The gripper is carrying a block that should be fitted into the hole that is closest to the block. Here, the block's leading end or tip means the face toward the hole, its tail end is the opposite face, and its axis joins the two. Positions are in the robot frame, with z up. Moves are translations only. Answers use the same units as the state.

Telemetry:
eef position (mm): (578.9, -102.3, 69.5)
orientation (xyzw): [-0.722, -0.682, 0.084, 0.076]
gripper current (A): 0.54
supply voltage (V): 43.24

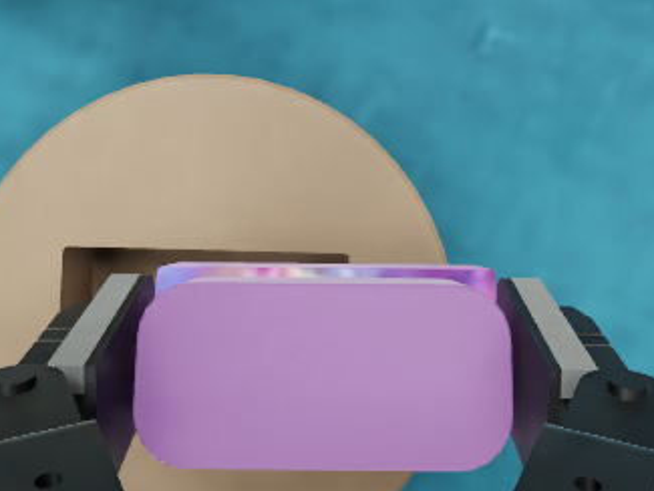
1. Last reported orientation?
[-0.722, -0.682, 0.084, 0.076]
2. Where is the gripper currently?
(578.9, -102.3, 69.5)
